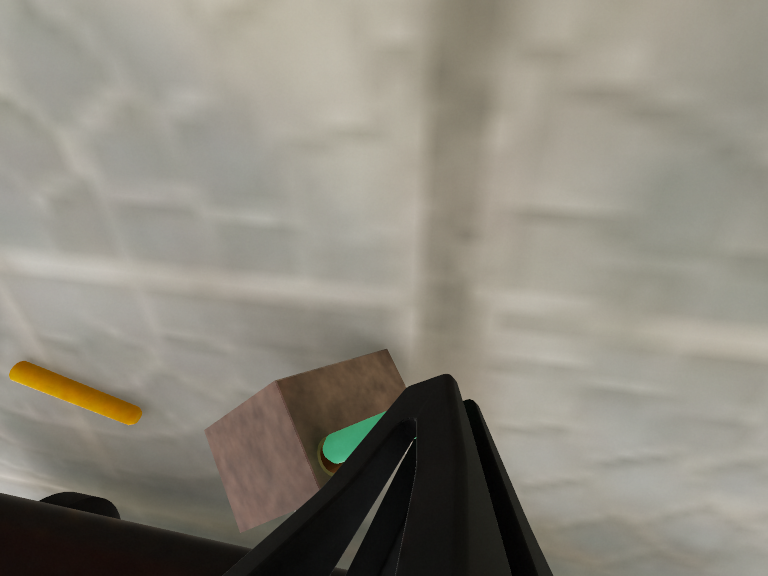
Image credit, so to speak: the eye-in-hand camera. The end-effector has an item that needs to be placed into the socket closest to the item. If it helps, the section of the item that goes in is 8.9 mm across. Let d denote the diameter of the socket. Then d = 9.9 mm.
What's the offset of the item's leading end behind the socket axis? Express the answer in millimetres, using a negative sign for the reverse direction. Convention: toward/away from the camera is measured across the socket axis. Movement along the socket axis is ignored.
-2
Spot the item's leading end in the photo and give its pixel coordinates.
(329, 450)
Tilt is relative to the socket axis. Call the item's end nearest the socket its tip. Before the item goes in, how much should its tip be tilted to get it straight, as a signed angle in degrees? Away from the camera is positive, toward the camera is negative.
+4°
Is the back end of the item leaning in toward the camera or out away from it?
away
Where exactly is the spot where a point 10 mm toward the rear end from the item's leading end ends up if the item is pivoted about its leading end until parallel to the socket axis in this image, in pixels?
(351, 439)
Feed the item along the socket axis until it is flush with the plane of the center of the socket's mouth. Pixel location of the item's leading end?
(326, 451)
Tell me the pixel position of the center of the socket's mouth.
(333, 455)
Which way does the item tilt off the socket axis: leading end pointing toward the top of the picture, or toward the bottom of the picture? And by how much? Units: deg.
5° up
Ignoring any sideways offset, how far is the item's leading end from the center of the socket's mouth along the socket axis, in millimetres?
1 mm
